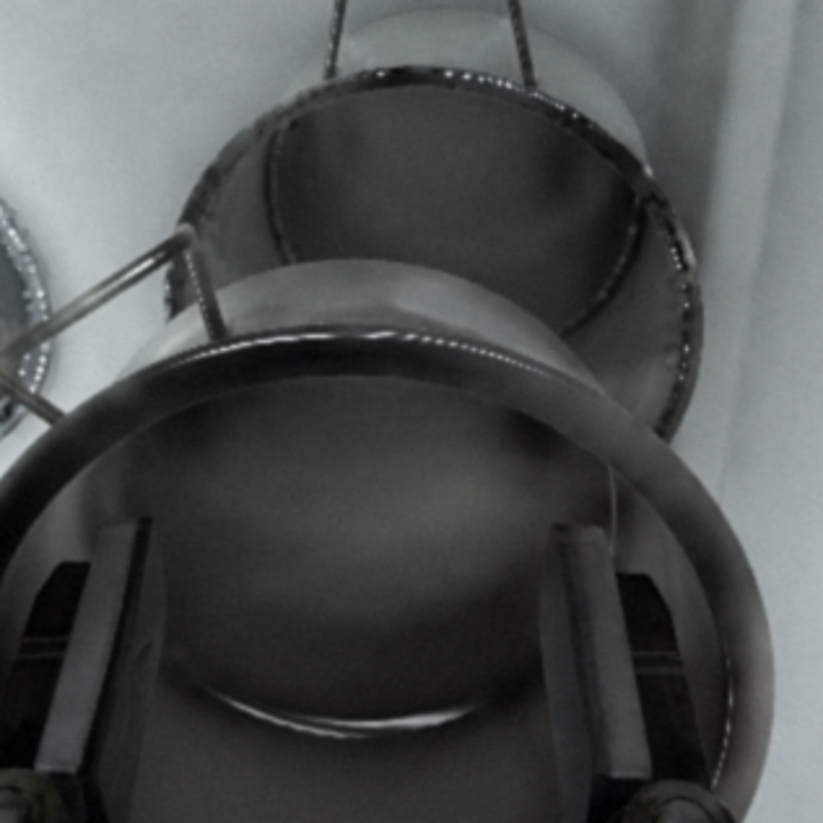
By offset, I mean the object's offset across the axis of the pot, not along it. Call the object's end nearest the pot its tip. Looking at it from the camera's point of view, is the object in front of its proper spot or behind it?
behind
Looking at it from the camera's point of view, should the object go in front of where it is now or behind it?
front
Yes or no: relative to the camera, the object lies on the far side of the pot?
Yes
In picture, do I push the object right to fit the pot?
Yes
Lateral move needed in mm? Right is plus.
4.9 mm
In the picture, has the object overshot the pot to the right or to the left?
It has overshot to the left.
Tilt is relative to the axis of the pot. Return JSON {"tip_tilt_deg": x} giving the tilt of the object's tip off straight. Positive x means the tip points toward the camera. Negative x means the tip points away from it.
{"tip_tilt_deg": -5}
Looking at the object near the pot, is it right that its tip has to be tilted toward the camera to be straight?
Yes
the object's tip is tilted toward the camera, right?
no
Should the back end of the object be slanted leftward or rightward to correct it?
It should be slanted leftward.
